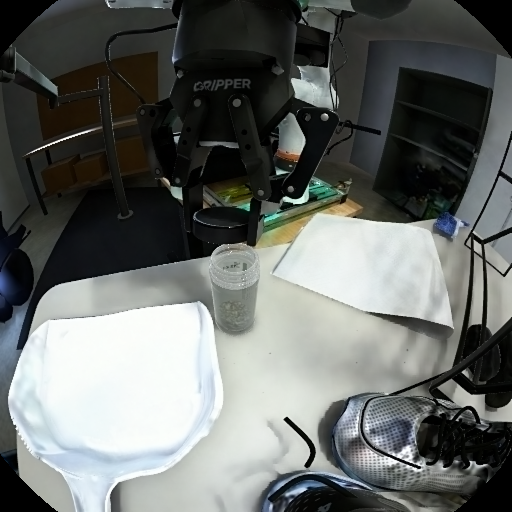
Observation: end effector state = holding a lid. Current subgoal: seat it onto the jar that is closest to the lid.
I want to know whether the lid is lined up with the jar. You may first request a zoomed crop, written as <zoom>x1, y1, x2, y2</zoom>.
<zoom>180, 190, 290, 300</zoom>
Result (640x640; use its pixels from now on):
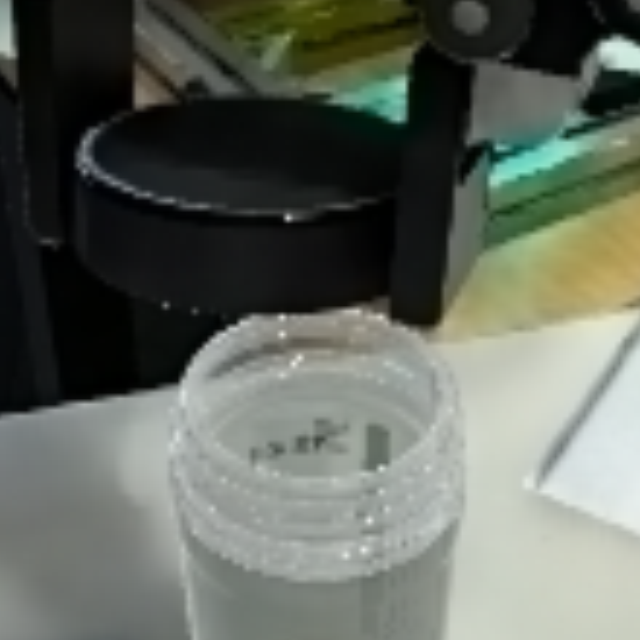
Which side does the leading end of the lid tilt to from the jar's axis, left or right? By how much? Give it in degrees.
3 degrees left
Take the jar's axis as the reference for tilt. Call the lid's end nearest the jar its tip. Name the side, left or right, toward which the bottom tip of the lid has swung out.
left
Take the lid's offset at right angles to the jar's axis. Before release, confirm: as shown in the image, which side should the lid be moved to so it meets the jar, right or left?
Right
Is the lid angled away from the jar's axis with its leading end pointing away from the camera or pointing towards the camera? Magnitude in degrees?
11 degrees towards
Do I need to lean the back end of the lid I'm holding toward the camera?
Yes.
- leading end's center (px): (254, 235)
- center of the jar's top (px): (318, 389)
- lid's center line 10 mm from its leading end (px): (257, 168)
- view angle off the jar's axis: 49 degrees
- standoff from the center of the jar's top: 28.2 mm
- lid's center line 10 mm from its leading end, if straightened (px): (253, 174)
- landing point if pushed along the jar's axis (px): (259, 389)
